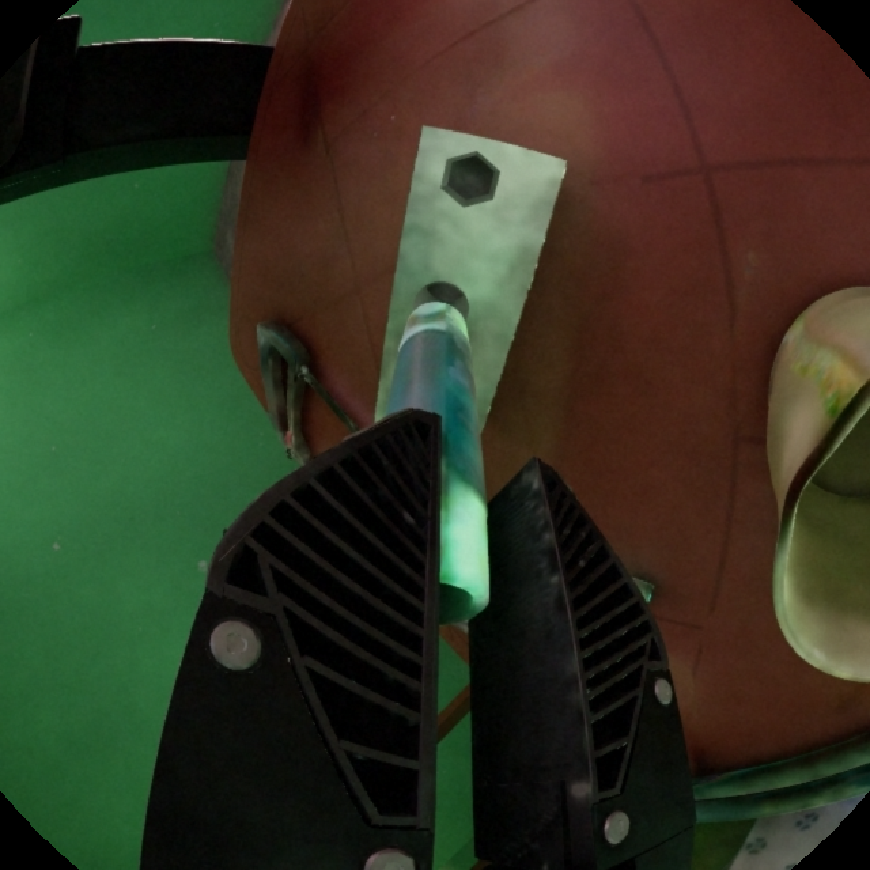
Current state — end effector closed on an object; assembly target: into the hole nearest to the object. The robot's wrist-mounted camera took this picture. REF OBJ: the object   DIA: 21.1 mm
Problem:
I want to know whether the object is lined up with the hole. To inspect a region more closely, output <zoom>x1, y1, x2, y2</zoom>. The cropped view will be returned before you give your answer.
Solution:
<zoom>350, 220, 550, 420</zoom>
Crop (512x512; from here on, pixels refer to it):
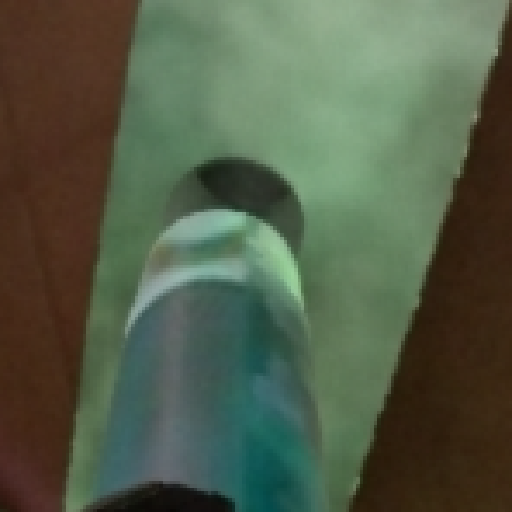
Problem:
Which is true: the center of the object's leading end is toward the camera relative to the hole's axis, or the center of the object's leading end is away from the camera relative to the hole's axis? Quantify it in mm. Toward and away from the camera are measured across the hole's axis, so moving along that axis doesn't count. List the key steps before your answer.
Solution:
Leading end at (221, 279), hole at (233, 225)
Gap along the axis ≈ 26.8 mm
Pushed straight in, it lands at (236, 210)
Its miss has a component of 14.6 px toward the camera
Scale that way ≈ 6.04 px/mm
Offset = 14.6 / 6.04 = 2.4 mm
Final answer: 2.4 mm toward
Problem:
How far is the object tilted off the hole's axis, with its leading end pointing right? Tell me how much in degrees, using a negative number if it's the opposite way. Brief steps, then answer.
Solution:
Leading end at (221, 279)
30 mm back along its center line: (215, 401)
If it were straight, that would be at (195, 394)
The difference has a component of 20.5 px right
At about 9.68 px/mm, that's 20.5 / 9.68 = 2.1 mm
Its tail end leans asin(2.1 / 30) = 4° that way, so its leading end points left
Final answer: -4
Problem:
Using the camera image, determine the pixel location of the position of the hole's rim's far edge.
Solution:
(219, 288)
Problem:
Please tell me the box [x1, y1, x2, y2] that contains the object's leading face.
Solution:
[144, 208, 297, 346]
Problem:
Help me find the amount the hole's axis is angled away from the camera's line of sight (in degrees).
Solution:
21
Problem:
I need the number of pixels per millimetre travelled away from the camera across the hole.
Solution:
6.0
